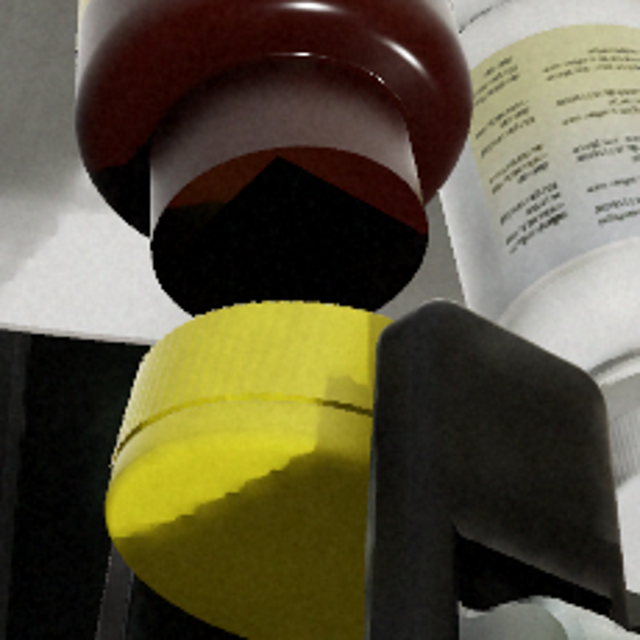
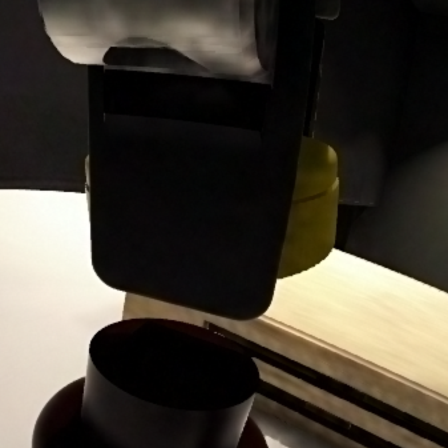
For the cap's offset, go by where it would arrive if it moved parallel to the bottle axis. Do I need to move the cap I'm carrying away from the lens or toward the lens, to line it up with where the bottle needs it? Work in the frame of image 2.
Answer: I need to move it toward the lens.
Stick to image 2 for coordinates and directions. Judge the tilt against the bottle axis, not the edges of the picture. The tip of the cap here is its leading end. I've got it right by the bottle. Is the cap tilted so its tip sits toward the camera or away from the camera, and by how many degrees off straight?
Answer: Tip away from the camera, 9.3°
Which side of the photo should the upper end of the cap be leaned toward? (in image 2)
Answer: The right.
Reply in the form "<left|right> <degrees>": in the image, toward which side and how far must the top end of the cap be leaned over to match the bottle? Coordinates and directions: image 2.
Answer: right 12.3
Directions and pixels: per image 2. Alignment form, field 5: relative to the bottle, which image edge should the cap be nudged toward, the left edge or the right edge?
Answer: Left edge
